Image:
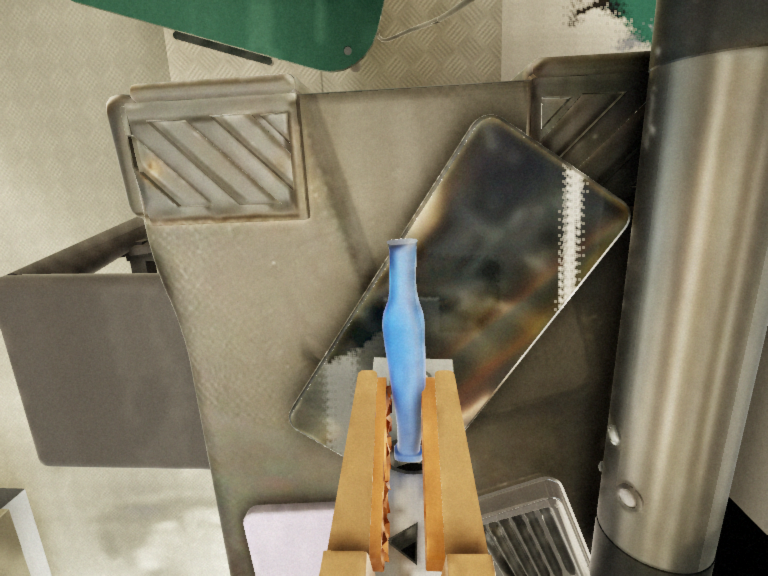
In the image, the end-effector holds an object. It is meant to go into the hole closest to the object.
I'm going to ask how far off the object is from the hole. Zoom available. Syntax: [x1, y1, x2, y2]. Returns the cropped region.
[370, 400, 470, 500]
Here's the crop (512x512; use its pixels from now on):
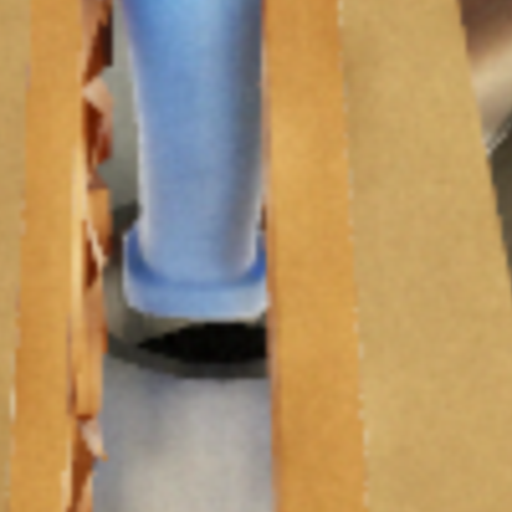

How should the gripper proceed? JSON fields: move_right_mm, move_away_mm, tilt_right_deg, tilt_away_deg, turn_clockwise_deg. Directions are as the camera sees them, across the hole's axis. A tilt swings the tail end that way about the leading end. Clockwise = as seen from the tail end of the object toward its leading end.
{"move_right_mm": 0.3, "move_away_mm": 1.7, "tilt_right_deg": 0, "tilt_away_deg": -2, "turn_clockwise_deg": 0}
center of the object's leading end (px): (198, 305)
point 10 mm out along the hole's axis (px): (197, 215)
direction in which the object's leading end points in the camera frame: [0.06, 0.67, 0.74]

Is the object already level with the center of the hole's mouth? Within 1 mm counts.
yes
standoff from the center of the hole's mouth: 0.4 mm
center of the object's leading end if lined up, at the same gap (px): (201, 275)
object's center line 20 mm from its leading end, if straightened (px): (189, 174)
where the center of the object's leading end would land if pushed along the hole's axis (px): (198, 307)
